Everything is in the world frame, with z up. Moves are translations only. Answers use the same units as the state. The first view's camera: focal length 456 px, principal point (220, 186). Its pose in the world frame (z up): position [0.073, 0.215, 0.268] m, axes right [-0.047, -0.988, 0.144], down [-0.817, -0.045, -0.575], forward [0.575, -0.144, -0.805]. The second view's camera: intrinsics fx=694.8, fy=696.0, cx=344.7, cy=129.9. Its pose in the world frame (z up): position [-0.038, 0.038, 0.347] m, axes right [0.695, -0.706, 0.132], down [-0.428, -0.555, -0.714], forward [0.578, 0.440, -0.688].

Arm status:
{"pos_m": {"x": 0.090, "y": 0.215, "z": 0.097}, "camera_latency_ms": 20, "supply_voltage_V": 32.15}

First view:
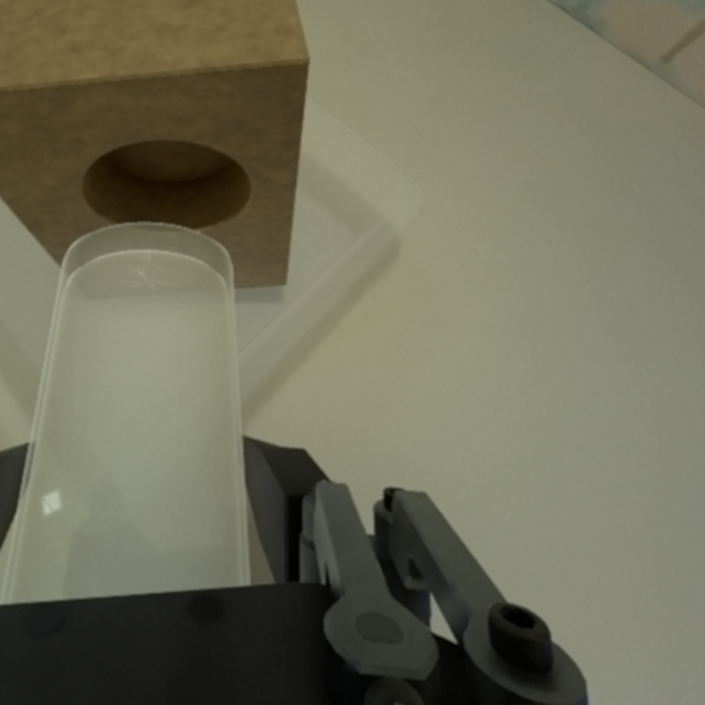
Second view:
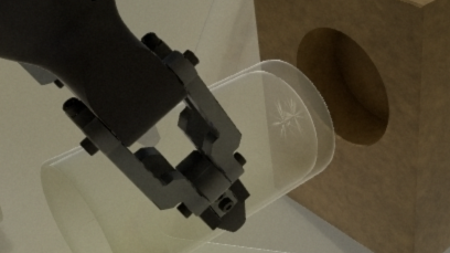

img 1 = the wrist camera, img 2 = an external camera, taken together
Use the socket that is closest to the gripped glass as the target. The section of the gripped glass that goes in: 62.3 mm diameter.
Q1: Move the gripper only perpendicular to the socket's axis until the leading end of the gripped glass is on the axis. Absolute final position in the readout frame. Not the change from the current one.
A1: {"x": 0.090, "y": 0.209, "z": 0.106}
